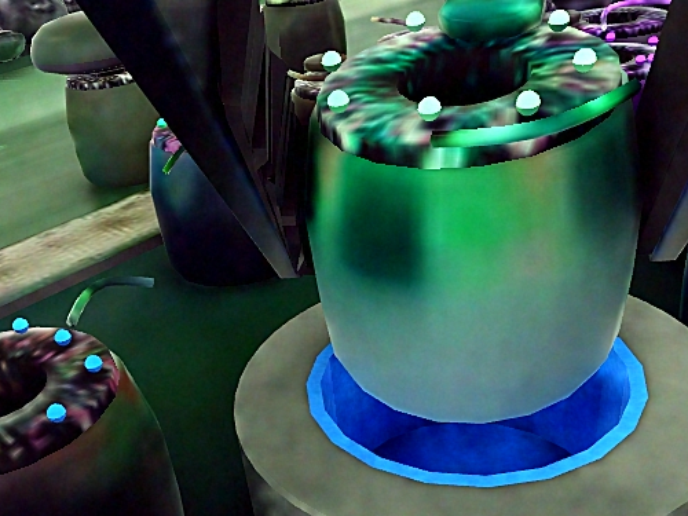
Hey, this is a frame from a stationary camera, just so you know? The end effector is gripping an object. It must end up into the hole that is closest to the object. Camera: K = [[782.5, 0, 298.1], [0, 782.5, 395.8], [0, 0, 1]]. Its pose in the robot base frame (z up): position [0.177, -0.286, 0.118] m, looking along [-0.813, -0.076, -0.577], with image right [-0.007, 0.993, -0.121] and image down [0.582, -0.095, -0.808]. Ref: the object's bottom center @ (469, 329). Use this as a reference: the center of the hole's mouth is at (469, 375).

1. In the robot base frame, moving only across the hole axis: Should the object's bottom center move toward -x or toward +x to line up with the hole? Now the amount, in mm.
+x, 7.7 mm
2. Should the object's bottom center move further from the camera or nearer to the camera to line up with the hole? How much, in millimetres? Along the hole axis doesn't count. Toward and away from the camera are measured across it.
Nearer, 7.8 mm
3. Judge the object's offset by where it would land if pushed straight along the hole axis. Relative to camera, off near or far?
Far
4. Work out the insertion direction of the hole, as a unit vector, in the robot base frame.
[0.00, 0.00, -1.00]
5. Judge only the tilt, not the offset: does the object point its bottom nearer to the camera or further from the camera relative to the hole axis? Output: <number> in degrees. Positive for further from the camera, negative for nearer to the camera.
8
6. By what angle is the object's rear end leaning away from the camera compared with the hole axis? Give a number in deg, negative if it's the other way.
-8
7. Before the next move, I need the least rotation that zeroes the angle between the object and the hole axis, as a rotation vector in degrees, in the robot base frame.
[-3, -8, 0]
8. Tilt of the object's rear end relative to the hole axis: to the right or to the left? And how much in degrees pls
Left, 1 degree
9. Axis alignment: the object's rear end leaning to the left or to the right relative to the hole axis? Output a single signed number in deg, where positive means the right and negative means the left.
-1
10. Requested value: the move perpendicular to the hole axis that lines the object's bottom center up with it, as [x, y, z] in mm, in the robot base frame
[7.7, -1.2, 0.0]
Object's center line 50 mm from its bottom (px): (462, 52)
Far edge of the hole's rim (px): (469, 300)
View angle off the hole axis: 55 degrees
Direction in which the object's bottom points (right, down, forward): [0.17, 0.71, 0.68]
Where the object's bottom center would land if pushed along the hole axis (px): (468, 351)
